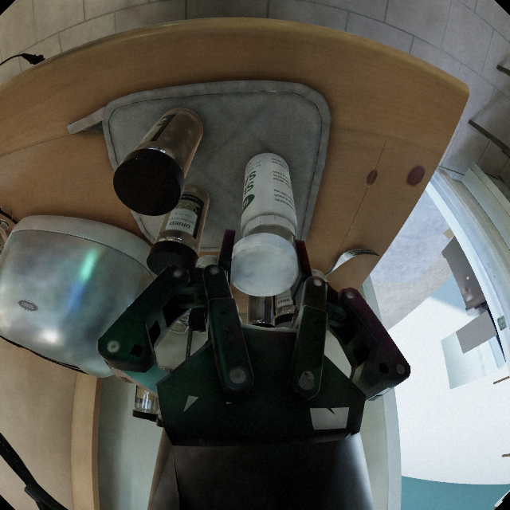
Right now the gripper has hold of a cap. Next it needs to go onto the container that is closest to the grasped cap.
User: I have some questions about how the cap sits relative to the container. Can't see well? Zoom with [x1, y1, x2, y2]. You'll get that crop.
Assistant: [190, 190, 330, 330]
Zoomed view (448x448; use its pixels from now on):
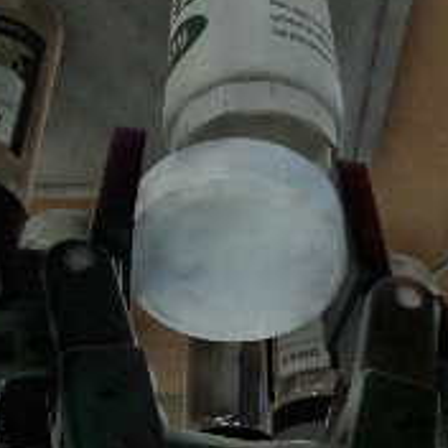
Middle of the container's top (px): [254, 167]
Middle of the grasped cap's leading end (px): [235, 226]
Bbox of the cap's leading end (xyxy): [127, 137, 342, 300]
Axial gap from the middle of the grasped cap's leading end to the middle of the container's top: 1.83 cm
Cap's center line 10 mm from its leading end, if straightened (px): [236, 269]
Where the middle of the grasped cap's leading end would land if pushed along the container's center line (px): [233, 154]
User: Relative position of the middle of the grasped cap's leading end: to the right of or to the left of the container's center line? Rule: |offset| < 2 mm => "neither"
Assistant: Left
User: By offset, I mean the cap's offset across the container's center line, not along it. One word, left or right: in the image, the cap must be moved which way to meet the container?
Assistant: right
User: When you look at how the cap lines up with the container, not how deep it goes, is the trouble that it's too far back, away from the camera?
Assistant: No
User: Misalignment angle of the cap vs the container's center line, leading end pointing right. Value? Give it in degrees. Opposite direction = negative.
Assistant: 0
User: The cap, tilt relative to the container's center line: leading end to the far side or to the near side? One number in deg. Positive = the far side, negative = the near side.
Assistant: 13
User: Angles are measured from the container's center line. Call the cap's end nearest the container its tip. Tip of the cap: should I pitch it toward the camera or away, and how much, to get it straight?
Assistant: Toward, 13°
